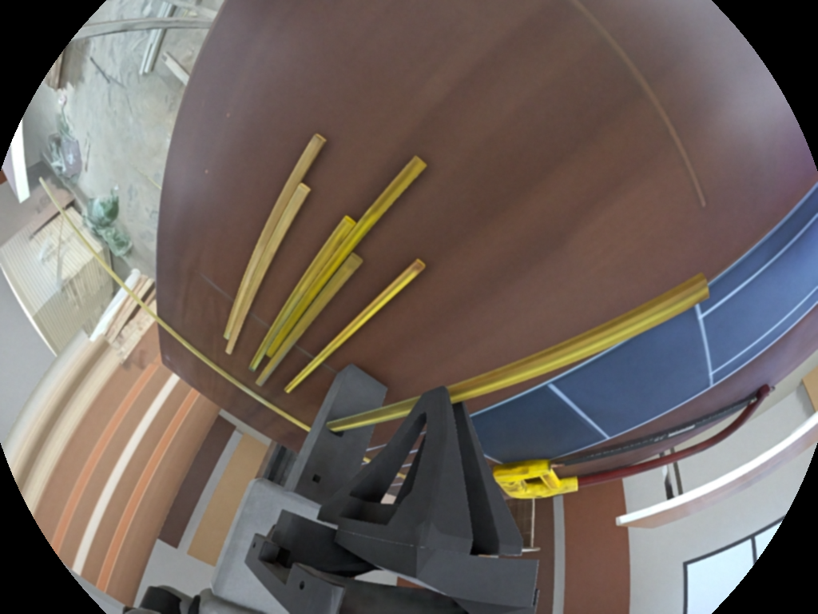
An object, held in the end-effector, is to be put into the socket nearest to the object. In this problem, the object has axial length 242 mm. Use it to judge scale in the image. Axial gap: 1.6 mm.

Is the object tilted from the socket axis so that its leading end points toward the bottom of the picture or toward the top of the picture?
up
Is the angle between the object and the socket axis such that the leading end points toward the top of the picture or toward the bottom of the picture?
up
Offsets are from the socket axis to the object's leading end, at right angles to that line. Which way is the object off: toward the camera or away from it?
Toward the camera, 3.5 mm.
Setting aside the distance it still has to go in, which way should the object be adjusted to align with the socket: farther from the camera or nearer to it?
Farther
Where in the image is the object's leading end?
(331, 427)
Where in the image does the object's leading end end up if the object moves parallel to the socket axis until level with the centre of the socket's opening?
(330, 427)
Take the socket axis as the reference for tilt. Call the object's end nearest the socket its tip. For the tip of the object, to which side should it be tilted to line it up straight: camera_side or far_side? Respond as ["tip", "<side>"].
["tip", "camera_side"]
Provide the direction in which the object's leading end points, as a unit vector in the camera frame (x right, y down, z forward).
[-0.65, 0.42, 0.63]
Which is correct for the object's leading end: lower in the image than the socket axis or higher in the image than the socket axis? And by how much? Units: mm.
4.3 mm higher
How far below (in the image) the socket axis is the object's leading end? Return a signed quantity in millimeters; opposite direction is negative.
-4.3
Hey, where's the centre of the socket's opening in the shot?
(336, 430)
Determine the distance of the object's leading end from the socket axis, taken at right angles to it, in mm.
5.6
